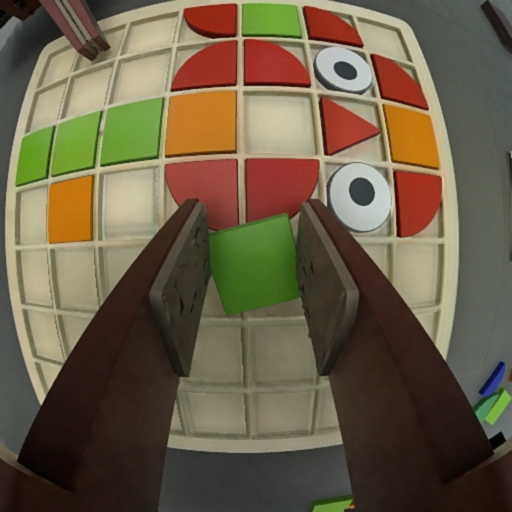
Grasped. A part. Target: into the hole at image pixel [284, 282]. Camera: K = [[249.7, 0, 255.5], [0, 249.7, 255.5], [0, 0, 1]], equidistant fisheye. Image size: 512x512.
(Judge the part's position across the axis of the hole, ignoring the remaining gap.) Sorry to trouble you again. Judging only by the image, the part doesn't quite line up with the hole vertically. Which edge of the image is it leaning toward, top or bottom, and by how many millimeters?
Top, 7.0 mm
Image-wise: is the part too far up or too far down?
Too far up
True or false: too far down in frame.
False
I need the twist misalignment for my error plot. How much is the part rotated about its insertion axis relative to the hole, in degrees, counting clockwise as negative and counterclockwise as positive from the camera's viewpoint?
14°
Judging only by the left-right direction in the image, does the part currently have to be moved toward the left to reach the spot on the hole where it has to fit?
No
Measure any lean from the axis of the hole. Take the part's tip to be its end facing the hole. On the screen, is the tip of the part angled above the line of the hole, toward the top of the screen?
Yes
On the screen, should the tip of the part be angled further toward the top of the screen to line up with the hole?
No
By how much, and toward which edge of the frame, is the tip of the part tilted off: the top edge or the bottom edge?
11° toward the top edge
